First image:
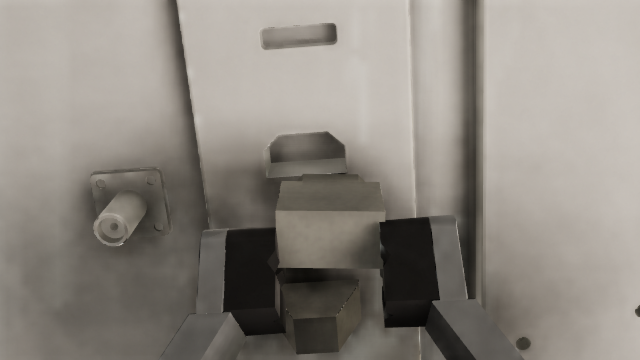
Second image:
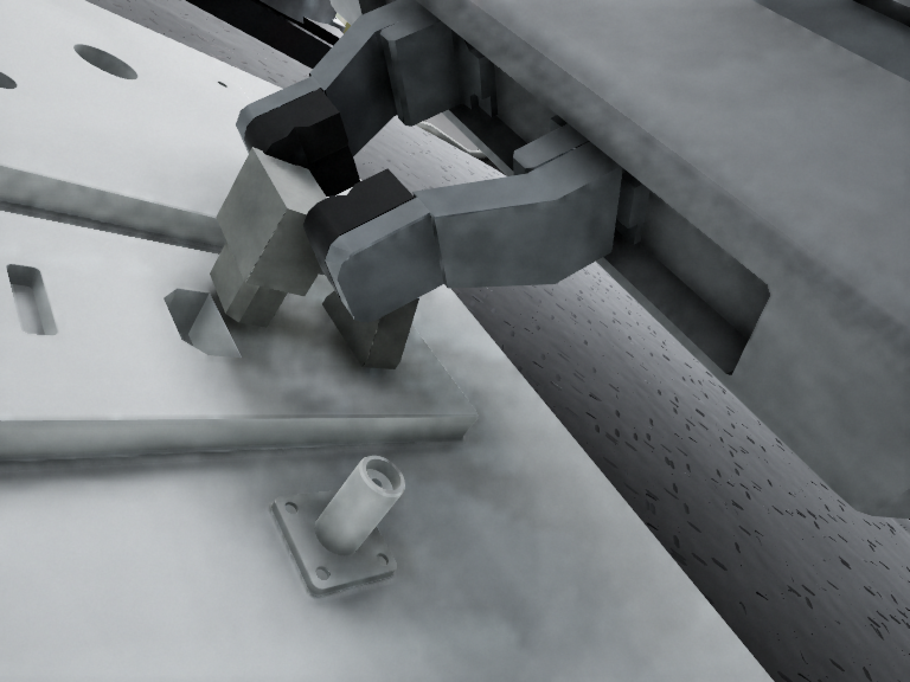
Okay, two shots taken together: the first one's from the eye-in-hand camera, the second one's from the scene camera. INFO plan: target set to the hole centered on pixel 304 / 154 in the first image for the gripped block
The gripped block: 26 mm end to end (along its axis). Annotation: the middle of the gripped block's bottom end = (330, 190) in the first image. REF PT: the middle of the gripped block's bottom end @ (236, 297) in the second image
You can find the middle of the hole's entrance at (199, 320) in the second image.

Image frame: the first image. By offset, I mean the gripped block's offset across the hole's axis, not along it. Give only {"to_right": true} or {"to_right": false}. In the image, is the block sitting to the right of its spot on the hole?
{"to_right": true}
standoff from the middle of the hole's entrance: 2.8 mm
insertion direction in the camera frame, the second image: [-0.55, 0.74, 0.40]
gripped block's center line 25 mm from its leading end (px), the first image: (330, 237)
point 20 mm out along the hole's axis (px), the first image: (301, 184)
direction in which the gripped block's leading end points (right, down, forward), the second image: [-0.56, 0.73, 0.39]
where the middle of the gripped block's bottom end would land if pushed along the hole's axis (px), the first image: (330, 186)

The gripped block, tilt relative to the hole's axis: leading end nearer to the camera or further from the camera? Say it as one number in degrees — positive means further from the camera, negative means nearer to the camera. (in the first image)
-1
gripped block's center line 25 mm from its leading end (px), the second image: (295, 192)
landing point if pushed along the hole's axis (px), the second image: (230, 307)

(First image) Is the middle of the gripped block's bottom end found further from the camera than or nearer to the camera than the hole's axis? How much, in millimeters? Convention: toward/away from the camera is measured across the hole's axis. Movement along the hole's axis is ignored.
further, 7.4 mm

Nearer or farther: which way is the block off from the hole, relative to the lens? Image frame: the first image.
Farther
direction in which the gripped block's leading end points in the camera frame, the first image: [0.02, -0.35, 0.94]
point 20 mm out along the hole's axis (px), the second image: (245, 233)
